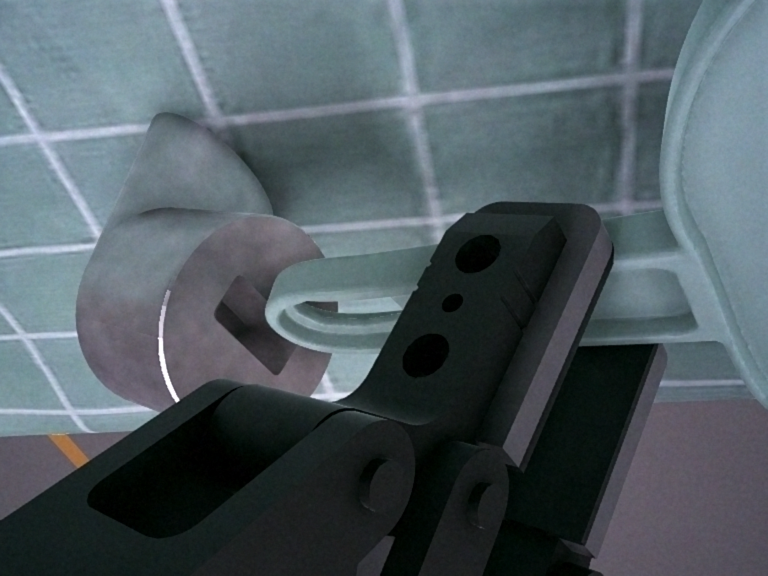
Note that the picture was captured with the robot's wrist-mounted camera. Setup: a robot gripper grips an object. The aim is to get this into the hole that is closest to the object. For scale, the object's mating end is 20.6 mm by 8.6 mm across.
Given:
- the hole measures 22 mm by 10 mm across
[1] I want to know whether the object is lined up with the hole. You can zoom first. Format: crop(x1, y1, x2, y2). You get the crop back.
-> crop(170, 210, 450, 490)
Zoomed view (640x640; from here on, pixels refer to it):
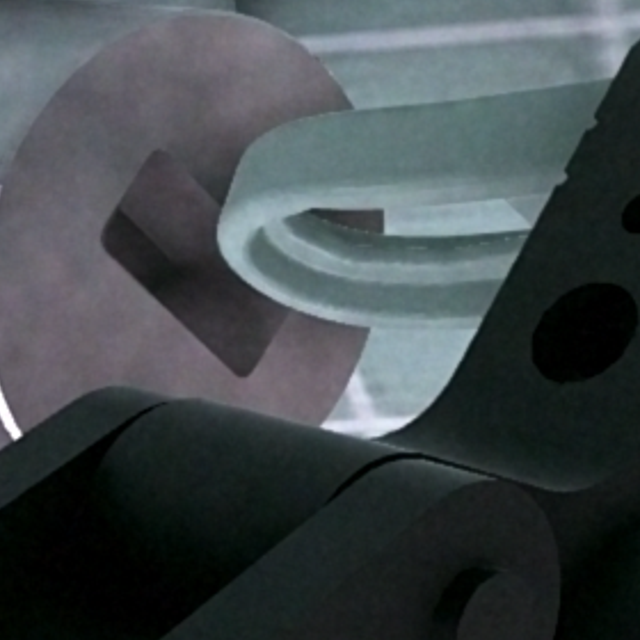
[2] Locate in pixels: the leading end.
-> (246, 235)
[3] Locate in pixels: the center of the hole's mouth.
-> (203, 266)
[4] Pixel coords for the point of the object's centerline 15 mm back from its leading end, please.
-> (386, 221)
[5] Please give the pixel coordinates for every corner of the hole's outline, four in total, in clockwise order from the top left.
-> (159, 142), (303, 292), (244, 384), (91, 237)
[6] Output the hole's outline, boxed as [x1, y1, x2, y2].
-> [91, 142, 303, 384]
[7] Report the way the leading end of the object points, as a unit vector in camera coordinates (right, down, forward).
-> [-0.83, 0.09, 0.55]
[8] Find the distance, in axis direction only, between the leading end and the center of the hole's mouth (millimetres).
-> 3 mm
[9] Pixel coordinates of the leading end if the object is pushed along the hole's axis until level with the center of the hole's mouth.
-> (221, 230)
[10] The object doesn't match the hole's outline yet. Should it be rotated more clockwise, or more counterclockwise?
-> It should be rotated more clockwise.
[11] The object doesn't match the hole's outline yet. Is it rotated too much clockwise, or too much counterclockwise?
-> It's rotated too much counterclockwise.
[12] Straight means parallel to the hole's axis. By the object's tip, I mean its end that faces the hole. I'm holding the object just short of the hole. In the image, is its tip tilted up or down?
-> Down
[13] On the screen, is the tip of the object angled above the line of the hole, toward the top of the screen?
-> No
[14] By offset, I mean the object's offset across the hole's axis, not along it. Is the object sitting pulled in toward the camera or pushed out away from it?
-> Pushed out away from the camera, 1 mm.
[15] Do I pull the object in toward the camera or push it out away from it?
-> Pull it in toward the camera, 1 mm.
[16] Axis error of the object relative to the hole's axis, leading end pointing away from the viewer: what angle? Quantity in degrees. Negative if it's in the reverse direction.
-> -7
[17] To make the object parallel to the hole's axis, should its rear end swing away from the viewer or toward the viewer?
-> Toward
